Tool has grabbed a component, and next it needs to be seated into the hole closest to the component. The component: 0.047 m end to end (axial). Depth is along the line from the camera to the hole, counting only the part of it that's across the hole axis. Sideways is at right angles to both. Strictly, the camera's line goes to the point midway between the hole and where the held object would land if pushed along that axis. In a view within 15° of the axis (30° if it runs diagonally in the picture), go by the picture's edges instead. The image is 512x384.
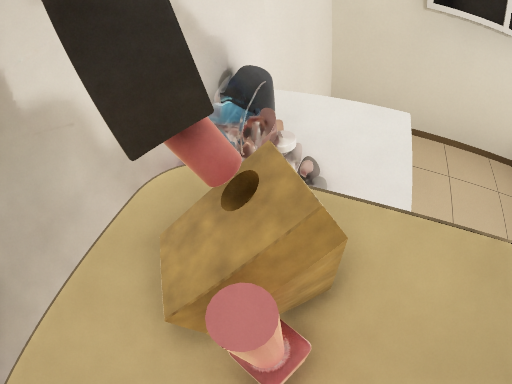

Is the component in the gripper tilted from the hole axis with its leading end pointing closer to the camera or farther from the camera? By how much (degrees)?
Farther, 1.5°
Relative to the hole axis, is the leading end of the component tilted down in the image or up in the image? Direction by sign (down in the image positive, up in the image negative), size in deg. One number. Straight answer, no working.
4.5
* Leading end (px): (225, 171)
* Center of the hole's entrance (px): (239, 190)
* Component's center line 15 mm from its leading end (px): (198, 141)
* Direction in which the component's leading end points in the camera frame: [0.52, 0.59, 0.62]
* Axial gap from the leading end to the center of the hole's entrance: 9.3 mm
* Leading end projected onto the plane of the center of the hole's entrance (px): (242, 186)
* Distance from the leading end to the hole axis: 1.7 mm
